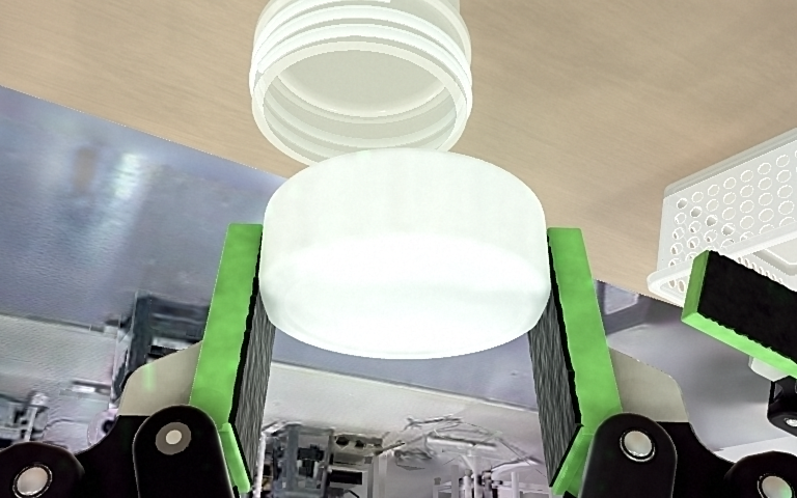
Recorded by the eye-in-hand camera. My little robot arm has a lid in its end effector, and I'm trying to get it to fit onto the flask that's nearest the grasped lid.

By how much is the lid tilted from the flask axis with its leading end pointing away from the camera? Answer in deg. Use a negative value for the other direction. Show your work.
Leading end at x=404, y=226
10 mm back along its center line: x=404, y=272
If it were straight, that would be at x=403, y=272
The difference has a component of 0.5 px toward the camera
At about 2.22 px/mm, that's 0.5 / 2.22 = 0.2 mm
Its rear end leans asin(0.2 / 10) = 1° that way, so its leading end points away from the camera
=> 1
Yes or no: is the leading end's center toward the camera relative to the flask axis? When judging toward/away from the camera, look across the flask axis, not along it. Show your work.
Leading end at x=404, y=226, flask at x=358, y=116
Gap along the axis ≈ 25.4 mm
Pushed straight on, it lands at x=405, y=122
Its miss has a component of 3.9 px away from the camera
Scale that way ≈ 2.89 px/mm
Offset = 3.9 / 2.89 = 1.3 mm
=> no
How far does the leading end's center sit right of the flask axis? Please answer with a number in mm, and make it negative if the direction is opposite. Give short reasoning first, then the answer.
Leading end at x=404, y=226, flask at x=358, y=116
Gap along the axis ≈ 25.4 mm
Pushed straight on, it lands at x=405, y=122
Its miss has a component of 47.3 px right
Scale that way ≈ 4.7 px/mm
Offset = 47.3 / 4.7 = 10.1 mm
=> 10.1
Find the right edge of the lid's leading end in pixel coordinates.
x=540, y=230
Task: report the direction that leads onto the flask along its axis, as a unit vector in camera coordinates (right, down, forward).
[0.02, -0.89, 0.45]
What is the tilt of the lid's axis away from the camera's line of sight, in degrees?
60°
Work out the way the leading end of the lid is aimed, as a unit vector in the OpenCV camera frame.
[0.01, -0.88, 0.47]
